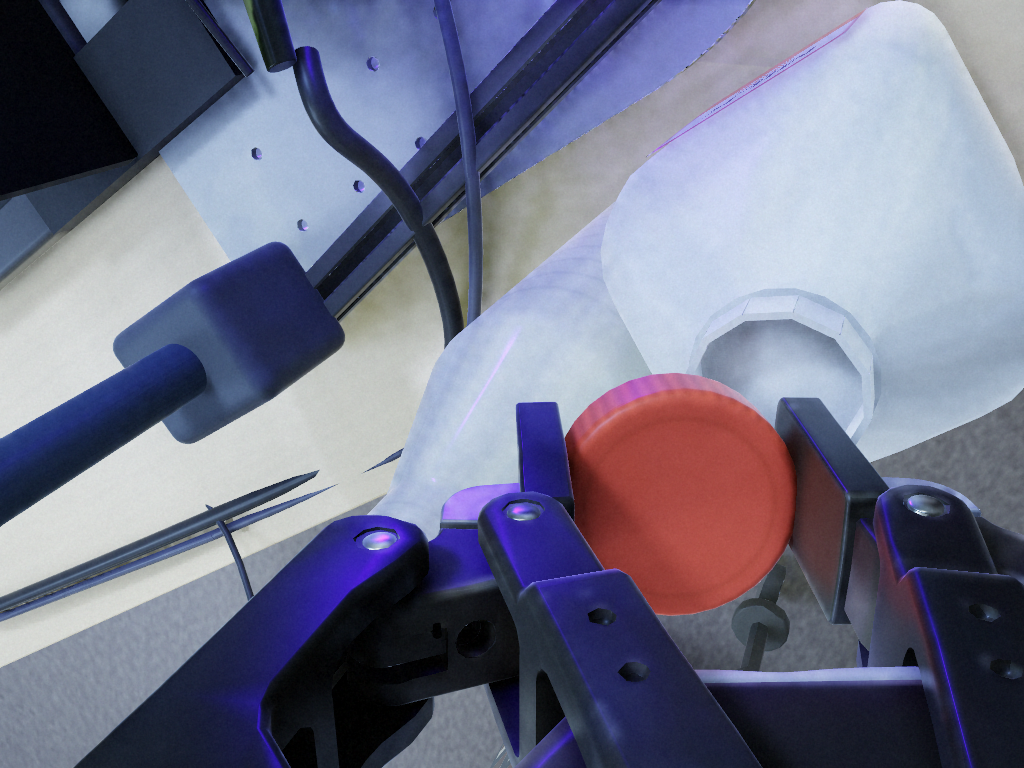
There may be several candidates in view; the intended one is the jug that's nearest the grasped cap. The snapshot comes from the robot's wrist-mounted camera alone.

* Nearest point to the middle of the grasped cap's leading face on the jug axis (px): [756, 450]
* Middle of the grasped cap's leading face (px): [665, 480]
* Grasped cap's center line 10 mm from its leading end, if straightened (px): [652, 509]
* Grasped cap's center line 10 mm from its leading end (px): [675, 502]
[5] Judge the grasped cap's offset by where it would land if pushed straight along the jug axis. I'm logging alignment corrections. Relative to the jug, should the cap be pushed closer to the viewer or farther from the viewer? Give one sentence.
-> It should be pushed closer to the viewer.
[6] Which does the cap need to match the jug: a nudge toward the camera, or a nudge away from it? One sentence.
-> It needs a nudge toward the camera.
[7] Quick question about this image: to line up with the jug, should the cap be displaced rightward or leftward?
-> It should be displaced rightward.
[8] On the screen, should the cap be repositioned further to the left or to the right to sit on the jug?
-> It should be repositioned further to the right.
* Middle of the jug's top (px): [774, 397]
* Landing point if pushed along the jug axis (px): [691, 426]
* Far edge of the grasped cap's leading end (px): [636, 580]
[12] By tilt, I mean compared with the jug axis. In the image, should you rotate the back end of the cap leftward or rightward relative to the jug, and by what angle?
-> Leftward, 19°
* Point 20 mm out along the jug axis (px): [758, 446]
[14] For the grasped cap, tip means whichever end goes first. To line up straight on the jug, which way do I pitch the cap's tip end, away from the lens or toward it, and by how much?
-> Toward the lens, 15°
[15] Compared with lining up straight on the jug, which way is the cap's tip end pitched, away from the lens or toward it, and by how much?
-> Away from the lens, 15°
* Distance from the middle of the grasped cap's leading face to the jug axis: 17.3 mm
